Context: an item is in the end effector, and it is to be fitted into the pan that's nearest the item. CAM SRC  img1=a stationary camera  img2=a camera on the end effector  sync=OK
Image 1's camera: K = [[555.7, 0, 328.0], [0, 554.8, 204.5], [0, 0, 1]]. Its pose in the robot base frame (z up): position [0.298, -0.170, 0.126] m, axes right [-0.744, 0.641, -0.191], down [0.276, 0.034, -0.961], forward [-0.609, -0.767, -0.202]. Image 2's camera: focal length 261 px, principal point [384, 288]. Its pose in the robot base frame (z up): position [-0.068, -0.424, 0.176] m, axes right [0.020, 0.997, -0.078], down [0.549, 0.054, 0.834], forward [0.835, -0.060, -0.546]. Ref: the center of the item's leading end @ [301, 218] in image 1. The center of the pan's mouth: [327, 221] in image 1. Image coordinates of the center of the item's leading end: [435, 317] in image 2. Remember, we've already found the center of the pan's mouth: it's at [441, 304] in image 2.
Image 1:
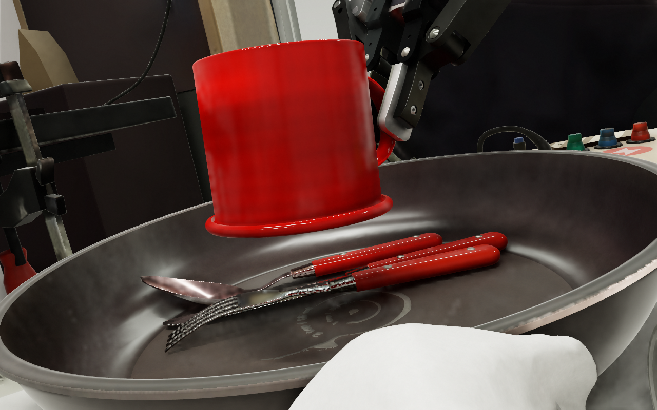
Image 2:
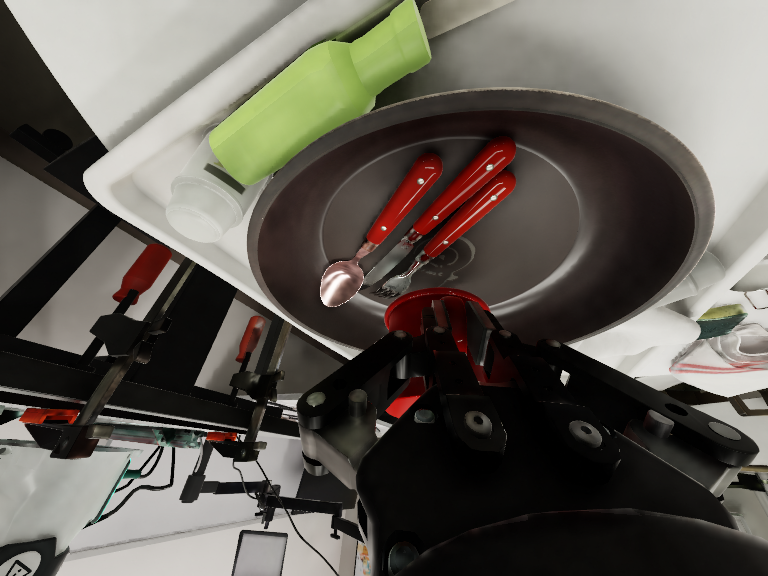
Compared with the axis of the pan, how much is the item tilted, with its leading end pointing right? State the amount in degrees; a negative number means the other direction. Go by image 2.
-1
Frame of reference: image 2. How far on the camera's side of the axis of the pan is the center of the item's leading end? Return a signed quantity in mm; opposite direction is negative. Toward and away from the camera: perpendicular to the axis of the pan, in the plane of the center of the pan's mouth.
-13.3
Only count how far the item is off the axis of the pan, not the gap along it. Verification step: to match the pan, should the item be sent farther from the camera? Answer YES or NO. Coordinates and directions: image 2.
NO
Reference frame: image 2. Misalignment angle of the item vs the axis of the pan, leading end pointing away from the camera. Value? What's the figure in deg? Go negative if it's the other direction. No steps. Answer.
5
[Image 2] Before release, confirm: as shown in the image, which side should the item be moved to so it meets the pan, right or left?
Right
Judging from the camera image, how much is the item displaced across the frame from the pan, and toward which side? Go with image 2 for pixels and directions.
5.0 mm toward the left
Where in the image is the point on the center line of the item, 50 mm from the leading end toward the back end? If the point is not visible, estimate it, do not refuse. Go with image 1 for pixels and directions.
[287, 117]
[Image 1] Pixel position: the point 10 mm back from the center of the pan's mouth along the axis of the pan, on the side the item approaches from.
[323, 202]
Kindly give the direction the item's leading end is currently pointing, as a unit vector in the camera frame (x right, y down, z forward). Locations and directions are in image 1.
[0.13, 0.98, 0.15]
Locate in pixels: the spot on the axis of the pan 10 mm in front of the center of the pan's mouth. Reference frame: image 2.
[441, 315]
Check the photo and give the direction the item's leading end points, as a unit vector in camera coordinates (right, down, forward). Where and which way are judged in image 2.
[0.08, -0.78, 0.61]
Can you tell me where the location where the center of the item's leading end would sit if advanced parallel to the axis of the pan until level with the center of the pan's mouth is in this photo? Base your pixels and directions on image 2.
[435, 312]
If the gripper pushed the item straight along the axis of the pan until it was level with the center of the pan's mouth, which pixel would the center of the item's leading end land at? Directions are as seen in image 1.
[303, 228]
